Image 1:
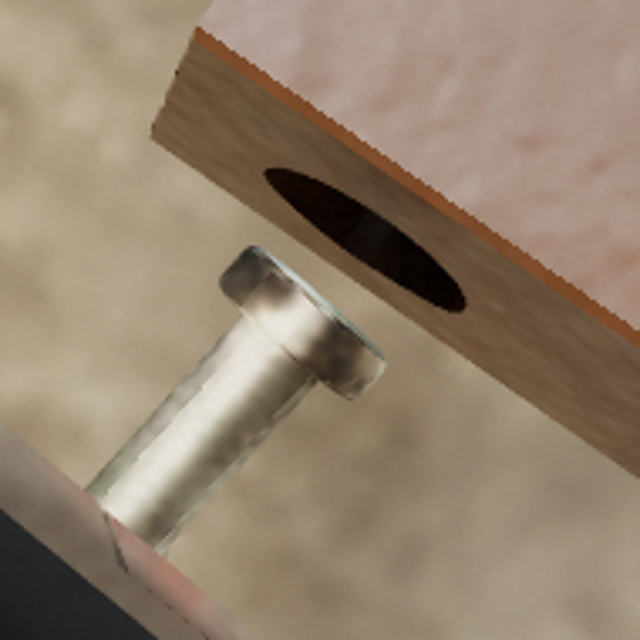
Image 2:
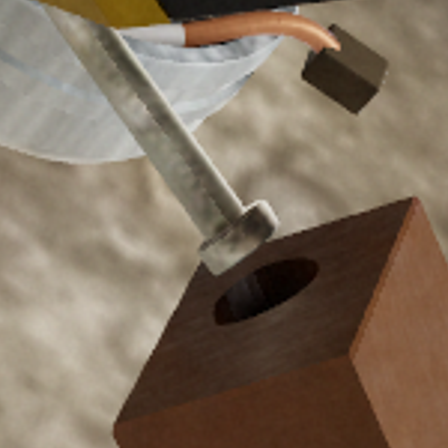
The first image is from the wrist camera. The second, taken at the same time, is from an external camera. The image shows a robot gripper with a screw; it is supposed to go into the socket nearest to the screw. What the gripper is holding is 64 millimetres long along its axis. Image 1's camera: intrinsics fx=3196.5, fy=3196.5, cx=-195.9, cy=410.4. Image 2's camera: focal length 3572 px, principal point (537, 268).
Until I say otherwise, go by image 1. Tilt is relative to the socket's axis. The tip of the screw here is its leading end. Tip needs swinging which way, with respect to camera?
Away from the camera.
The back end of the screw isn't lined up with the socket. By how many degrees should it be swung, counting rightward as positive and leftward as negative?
+7°
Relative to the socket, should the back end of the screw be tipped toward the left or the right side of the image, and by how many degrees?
Toward the right side, 7 degrees
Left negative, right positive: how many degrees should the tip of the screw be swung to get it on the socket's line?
-7°
